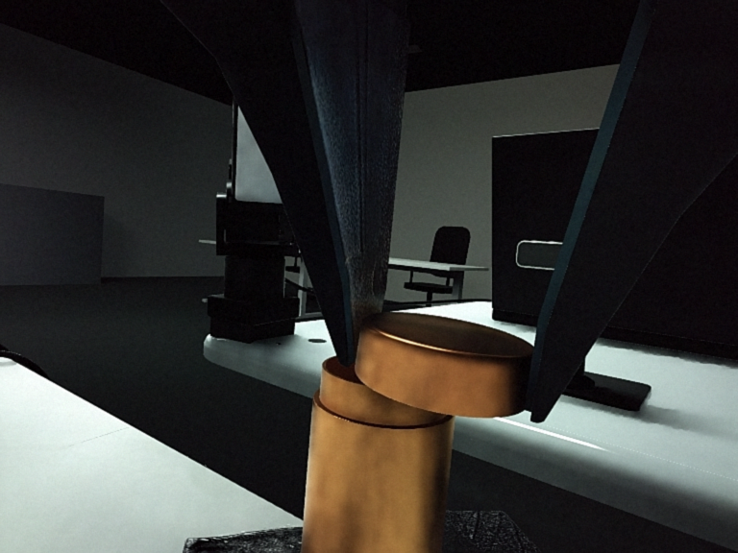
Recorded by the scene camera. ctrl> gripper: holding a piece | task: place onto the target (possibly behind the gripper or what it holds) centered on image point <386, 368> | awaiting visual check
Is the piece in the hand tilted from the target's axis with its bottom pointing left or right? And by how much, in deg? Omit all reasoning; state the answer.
4° left
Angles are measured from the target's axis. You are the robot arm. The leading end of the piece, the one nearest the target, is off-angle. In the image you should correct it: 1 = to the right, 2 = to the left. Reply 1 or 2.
1
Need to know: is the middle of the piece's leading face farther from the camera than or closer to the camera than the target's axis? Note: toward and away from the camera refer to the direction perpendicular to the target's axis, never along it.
Closer
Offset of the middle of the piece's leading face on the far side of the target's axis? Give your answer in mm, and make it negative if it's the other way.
-17
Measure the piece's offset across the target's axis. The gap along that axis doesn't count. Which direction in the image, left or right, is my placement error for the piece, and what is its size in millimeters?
Right, 11 mm
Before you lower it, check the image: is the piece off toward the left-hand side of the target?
No
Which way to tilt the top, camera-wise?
Away from the camera.
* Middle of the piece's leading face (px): [439, 381]
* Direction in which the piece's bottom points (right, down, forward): [-0.15, 0.98, 0.10]
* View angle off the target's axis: 75°
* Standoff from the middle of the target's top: 3 mm
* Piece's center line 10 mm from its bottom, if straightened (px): [444, 331]
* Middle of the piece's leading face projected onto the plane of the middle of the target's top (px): [437, 397]
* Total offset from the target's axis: 21 mm
